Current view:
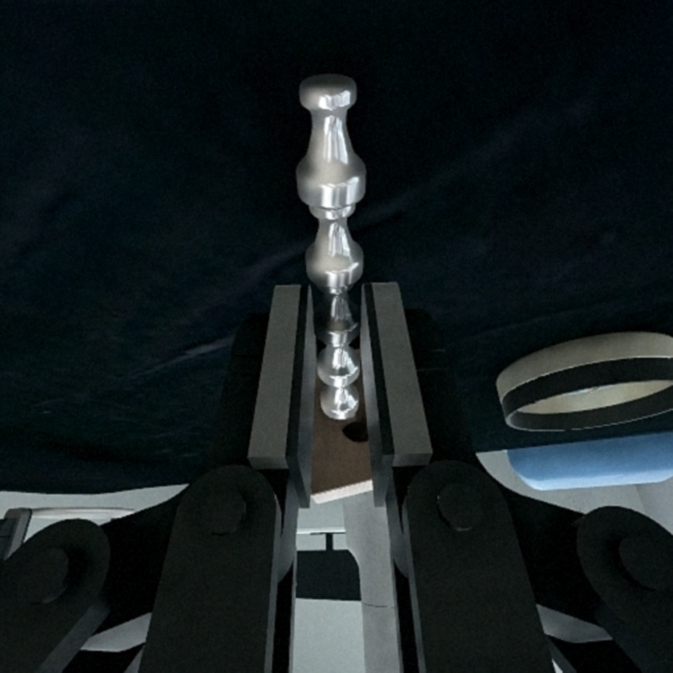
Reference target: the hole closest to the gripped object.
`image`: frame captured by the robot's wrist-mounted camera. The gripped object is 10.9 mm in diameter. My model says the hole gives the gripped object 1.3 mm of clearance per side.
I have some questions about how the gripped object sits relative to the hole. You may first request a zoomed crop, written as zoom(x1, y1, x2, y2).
zoom(250, 300, 450, 500)
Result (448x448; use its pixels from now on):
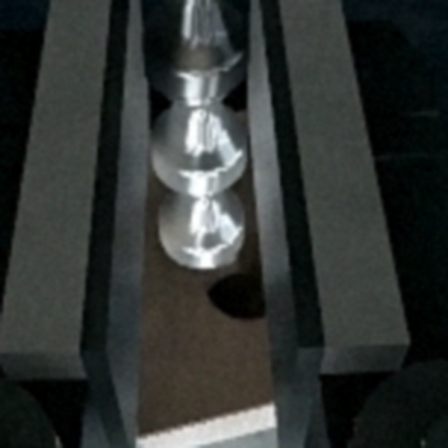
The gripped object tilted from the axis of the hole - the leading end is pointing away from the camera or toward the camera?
Toward
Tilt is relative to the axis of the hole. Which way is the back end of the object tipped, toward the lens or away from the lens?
Away from the lens
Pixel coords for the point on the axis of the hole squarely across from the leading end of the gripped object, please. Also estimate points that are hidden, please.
(253, 231)
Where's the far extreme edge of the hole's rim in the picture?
(248, 231)
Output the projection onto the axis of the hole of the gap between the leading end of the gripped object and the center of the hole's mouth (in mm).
21.4 mm
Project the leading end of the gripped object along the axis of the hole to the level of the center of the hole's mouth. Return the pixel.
(202, 276)
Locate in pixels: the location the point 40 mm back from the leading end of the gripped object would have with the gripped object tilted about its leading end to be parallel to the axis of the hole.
(200, 92)
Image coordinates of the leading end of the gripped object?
(202, 232)
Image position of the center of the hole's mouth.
(246, 274)
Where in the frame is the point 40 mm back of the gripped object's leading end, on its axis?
(193, 7)
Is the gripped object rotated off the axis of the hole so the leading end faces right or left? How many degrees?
Right, 2°
